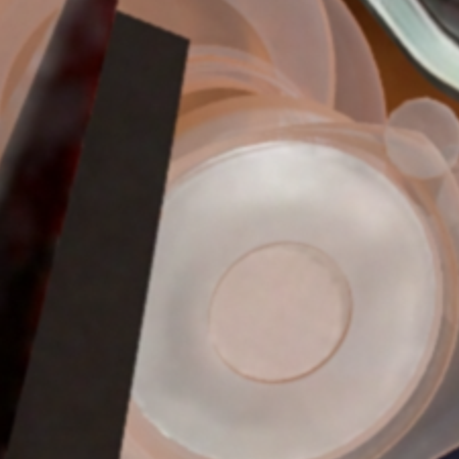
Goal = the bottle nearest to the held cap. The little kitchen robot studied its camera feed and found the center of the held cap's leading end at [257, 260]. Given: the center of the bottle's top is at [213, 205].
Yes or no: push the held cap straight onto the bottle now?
No. Tilt the held cap's back end 5° right and 3° up in the image, pivoting on its leading end. Move the held cap 1 mm right and 2 mm down in the image. Then guide it straight on.
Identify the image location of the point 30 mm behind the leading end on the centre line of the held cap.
[312, 382]
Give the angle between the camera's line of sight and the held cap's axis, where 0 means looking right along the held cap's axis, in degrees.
23°
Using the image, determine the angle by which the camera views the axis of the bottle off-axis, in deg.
20°
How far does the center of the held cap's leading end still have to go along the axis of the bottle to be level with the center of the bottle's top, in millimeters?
29 mm
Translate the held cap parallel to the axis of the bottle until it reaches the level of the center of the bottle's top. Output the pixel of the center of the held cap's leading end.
[204, 195]
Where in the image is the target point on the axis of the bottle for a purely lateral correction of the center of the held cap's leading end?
[267, 272]
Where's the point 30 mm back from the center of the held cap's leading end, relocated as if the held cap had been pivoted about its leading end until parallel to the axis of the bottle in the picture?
[340, 364]
